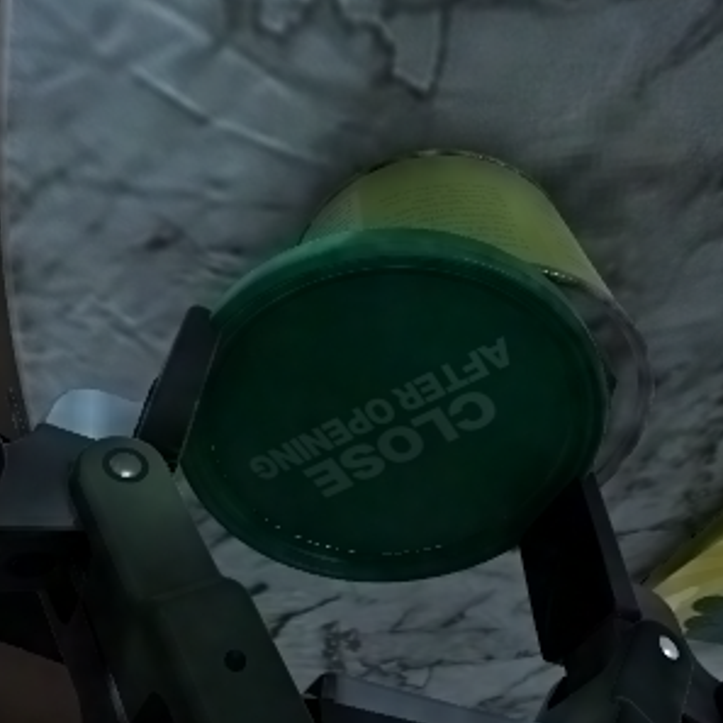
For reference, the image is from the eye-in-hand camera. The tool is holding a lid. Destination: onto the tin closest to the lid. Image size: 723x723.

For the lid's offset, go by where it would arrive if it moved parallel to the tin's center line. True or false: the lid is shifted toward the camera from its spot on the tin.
True
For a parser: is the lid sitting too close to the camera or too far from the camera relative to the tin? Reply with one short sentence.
It is too close to the camera.
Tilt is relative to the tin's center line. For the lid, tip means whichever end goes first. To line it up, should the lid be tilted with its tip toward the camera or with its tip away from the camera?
Tilt it 4° with its tip toward the camera.
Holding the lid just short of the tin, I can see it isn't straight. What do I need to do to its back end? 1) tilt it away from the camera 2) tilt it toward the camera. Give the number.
1
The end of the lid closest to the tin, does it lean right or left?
It leans right.
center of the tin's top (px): (469,429)
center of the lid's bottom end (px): (390,422)
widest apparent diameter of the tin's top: 380 px
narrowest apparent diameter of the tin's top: 273 px
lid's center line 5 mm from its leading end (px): (391,437)
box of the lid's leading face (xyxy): [175, 227, 599, 559]
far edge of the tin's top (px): (486,543)
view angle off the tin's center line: 45 deg
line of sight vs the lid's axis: 39 deg
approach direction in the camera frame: [-0.09, -0.61, 0.79]
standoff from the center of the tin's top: 6 mm
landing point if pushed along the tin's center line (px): (387,402)
